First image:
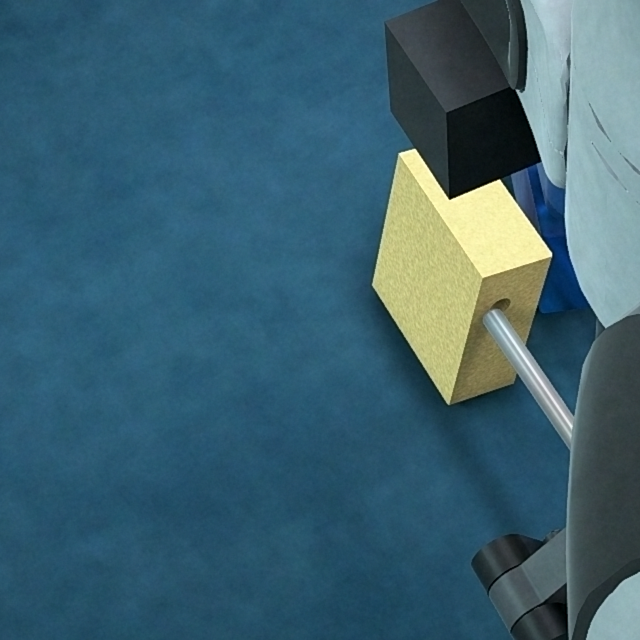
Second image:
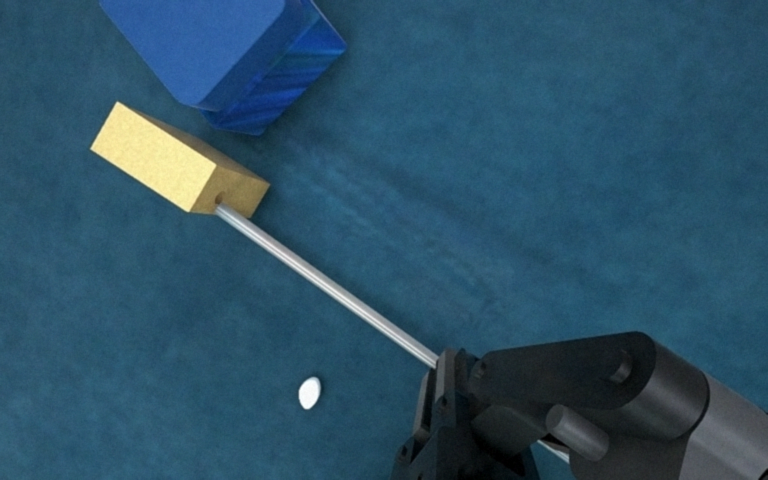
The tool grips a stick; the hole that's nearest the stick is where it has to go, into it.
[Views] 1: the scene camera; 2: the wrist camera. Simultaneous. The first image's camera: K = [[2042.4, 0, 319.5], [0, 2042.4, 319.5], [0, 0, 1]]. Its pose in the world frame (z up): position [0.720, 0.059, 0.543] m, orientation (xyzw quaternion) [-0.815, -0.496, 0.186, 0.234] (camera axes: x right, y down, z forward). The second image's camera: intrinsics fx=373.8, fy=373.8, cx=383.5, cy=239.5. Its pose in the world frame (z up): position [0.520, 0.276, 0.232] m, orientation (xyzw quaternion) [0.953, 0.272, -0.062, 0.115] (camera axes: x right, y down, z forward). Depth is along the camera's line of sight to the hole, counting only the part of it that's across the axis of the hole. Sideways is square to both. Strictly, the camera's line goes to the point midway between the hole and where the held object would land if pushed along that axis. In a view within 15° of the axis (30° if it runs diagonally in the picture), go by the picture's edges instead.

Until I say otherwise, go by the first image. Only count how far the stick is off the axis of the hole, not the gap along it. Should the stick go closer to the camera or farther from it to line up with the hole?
Farther
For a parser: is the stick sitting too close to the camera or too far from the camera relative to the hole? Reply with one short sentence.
It is too close to the camera.
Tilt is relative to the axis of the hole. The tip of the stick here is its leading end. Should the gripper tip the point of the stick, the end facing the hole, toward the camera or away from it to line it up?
Toward the camera
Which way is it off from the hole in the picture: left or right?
Left
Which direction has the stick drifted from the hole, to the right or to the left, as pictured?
It has drifted to the left.
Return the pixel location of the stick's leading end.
(491,315)
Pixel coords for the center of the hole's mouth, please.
(499,306)
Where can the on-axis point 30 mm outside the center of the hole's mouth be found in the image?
(554,388)
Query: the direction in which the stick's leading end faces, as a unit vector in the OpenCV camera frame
[-0.42, -0.69, 0.60]
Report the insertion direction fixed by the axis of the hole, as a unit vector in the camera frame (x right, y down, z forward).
[-0.44, -0.72, 0.54]
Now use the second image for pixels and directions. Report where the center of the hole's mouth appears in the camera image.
(220,197)
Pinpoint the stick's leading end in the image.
(218,207)
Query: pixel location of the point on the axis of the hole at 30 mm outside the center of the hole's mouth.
(277,233)
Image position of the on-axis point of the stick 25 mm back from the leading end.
(263,239)
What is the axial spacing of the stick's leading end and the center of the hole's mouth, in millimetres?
2.0
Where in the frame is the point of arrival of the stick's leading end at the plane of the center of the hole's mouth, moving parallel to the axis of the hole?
(215,205)
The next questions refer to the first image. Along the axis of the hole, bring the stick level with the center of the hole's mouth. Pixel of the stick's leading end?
(487,309)
